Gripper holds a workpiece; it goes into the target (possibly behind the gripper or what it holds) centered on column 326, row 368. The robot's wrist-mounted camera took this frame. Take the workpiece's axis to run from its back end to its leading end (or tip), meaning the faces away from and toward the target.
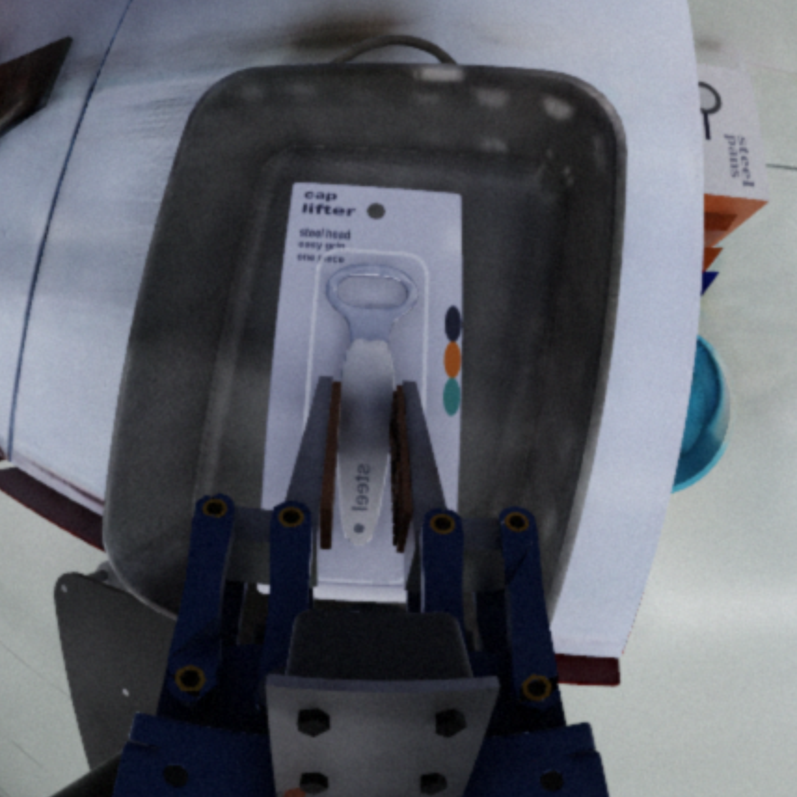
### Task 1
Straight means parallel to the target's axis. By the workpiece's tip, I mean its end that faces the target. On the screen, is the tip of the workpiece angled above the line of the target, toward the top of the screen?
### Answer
No
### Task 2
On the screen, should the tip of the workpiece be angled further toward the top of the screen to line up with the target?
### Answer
Yes
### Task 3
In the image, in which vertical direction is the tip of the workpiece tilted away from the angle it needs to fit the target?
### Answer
Down
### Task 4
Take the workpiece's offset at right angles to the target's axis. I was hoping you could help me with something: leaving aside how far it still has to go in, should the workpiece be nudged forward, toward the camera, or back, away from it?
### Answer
back
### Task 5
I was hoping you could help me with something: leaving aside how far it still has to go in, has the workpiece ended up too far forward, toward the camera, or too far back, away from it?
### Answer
forward
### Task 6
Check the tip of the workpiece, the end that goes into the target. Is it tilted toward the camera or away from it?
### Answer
Away from it
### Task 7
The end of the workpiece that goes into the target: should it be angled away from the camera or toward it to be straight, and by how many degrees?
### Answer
Toward the camera, 18°
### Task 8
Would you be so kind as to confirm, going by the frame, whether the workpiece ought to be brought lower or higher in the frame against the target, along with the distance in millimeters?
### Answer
Higher, 5.4 mm
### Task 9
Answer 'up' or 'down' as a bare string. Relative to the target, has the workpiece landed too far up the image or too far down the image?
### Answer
down
